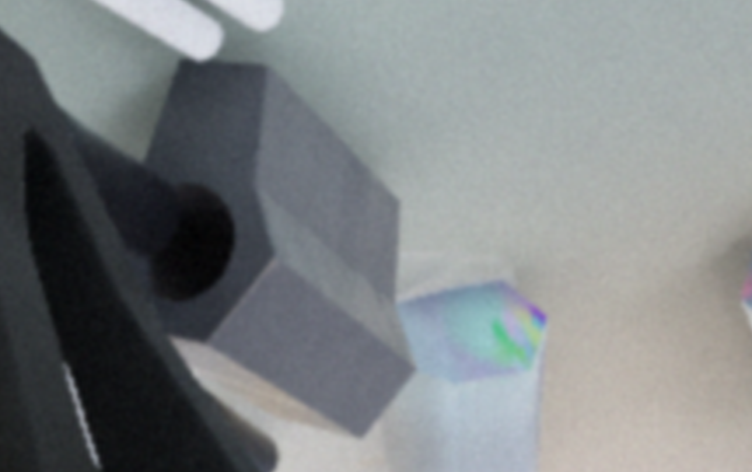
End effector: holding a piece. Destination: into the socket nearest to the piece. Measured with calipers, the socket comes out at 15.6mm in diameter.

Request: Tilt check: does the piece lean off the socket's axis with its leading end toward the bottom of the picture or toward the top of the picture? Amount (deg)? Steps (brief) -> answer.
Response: Leading end at [143, 215]
10 mm back along its center line: [107, 193]
If it were straight, that would be at [108, 191]
The difference has a component of 2.3 px toward the bottom of the picture
At about 7.82 px/mm, that's 2.3 / 7.82 = 0.3 mm
Its rear end leans asin(0.3 / 10) = 2° that way, so its leading end points toward the top of the picture
Answer: up, 2 deg

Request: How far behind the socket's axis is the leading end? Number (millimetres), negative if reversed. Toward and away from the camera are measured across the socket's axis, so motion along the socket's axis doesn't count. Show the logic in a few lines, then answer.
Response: Leading end at [143, 215], socket at [180, 240]
Gap along the axis ≈ 1.2 mm
Pushed straight in, it lands at [147, 218]
Its miss has a component of 40.0 px away from the viewer
Scale that way ≈ 6.52 px/mm
Offset = 40.0 / 6.52 = 6.1 mm
Answer: 6.1

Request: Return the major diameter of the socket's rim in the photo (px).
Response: 121 px

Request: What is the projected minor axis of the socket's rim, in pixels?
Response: 103 px

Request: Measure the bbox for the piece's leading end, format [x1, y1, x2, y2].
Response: [106, 174, 180, 258]

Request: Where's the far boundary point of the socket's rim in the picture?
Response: [138, 211]

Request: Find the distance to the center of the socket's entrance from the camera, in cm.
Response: 18.7 cm
